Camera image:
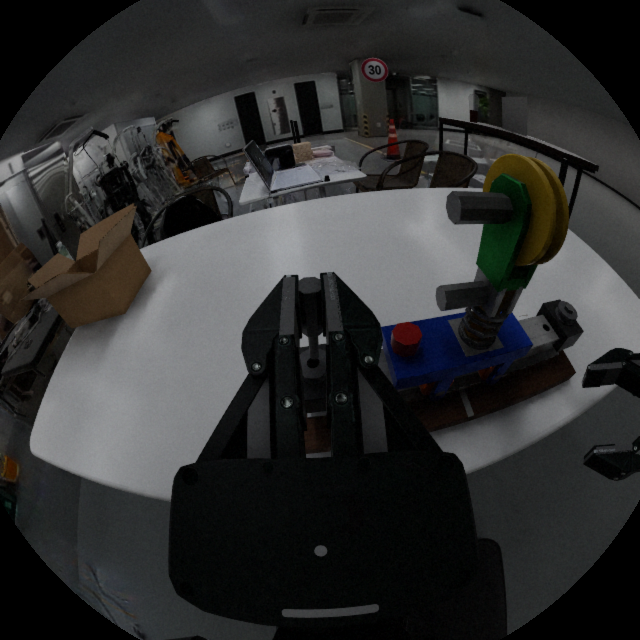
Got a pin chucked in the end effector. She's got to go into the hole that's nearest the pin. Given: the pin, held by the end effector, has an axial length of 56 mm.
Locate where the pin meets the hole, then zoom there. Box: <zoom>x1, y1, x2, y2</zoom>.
<zoom>260, 300, 360, 400</zoom>
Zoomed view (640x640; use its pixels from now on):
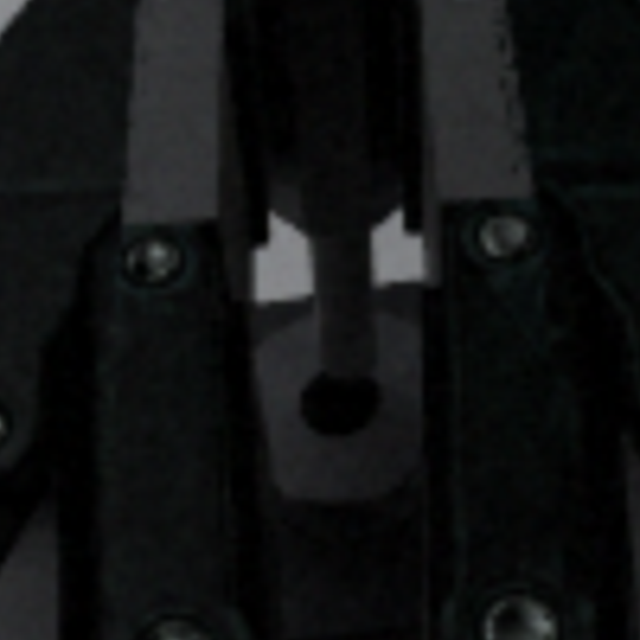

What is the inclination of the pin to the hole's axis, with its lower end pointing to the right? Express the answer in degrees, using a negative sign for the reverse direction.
-7.4

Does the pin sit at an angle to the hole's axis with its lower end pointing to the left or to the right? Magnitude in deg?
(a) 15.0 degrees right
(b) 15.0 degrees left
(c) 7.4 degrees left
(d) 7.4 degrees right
c

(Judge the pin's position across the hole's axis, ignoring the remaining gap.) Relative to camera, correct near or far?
Near

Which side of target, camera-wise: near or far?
Far.

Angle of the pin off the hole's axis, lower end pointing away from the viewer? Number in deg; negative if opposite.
-2.7

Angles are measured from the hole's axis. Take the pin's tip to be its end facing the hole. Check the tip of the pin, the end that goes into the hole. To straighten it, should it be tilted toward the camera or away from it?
Away from it

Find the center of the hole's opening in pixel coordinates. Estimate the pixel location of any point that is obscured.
(339, 401)

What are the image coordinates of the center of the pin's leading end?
(349, 363)

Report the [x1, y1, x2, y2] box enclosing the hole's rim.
[305, 372, 375, 431]

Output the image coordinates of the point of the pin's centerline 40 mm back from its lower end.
(328, 58)

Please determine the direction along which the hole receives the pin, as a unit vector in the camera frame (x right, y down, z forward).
[0.14, 0.67, 0.72]

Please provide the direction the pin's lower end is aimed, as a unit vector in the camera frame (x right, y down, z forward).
[0.03, 0.74, 0.68]

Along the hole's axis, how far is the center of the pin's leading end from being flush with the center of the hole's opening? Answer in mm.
4.1 mm

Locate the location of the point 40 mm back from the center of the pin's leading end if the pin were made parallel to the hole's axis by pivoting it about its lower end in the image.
(272, 87)

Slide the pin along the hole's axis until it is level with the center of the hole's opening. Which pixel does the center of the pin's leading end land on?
(355, 385)
